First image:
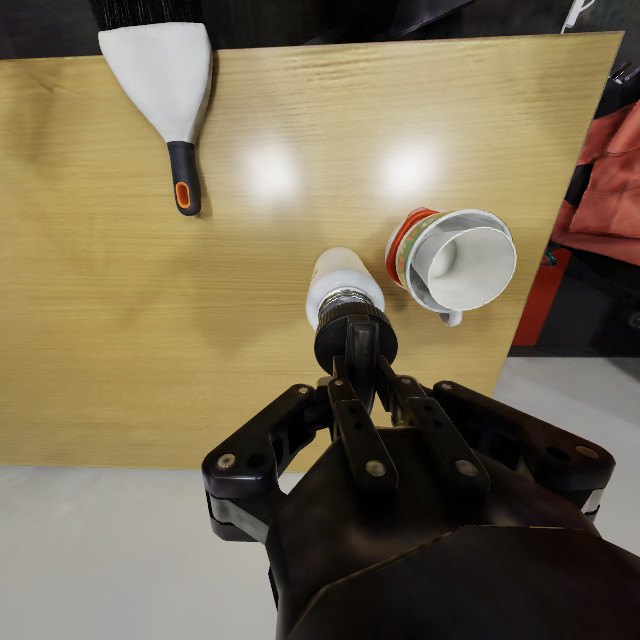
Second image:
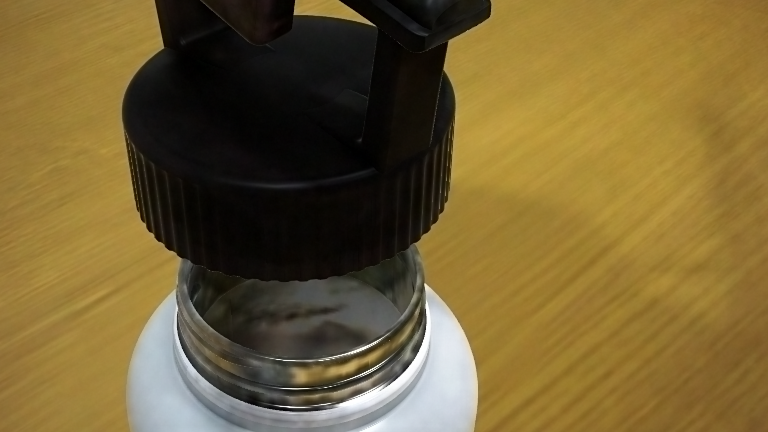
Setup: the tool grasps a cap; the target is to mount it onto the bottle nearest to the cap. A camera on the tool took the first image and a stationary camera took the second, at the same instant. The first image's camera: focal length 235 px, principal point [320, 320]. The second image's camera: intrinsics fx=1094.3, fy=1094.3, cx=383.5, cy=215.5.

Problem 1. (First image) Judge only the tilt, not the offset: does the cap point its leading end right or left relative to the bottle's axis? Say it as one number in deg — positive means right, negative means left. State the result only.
2
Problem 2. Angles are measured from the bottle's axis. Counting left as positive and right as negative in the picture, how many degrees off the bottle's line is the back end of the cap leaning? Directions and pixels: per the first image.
2°
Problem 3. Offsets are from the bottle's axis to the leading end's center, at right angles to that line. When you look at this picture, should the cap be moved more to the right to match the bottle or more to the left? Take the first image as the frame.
left
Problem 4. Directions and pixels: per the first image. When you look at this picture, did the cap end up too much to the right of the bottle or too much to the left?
right
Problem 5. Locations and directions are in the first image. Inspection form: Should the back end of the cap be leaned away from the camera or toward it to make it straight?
The back end should be leaned 4° toward the camera.
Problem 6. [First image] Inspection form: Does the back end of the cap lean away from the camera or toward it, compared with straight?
The back end leans 4° away from the camera.
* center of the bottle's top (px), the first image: [347, 322]
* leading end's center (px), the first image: [353, 335]
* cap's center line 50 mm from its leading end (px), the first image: [358, 373]
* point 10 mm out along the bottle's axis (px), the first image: [348, 327]
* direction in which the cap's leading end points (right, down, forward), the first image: [0.05, -0.47, 0.88]
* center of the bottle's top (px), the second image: [302, 268]
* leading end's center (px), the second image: [293, 181]
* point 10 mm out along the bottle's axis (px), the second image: [302, 237]
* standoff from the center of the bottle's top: 28.6 mm
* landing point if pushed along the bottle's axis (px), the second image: [293, 275]
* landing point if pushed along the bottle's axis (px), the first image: [350, 322]
